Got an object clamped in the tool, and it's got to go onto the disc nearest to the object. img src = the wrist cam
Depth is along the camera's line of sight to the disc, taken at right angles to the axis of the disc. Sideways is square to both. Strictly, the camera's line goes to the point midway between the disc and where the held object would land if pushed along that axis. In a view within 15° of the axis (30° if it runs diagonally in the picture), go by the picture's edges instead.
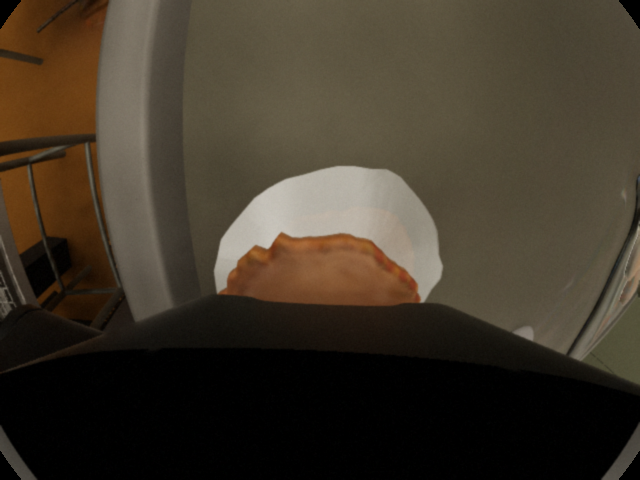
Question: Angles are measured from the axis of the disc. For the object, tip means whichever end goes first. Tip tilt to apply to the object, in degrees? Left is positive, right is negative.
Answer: +18°
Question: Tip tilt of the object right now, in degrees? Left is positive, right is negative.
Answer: -18°
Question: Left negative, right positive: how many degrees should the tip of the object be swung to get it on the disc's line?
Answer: -18°
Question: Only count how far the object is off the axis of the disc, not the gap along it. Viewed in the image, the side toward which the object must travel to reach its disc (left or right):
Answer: Right
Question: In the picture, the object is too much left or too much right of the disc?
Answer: Too much left
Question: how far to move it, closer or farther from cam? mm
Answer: farther, 8.3 mm
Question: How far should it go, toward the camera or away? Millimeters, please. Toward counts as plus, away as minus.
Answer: -8.3 mm
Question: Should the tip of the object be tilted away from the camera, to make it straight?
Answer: Yes
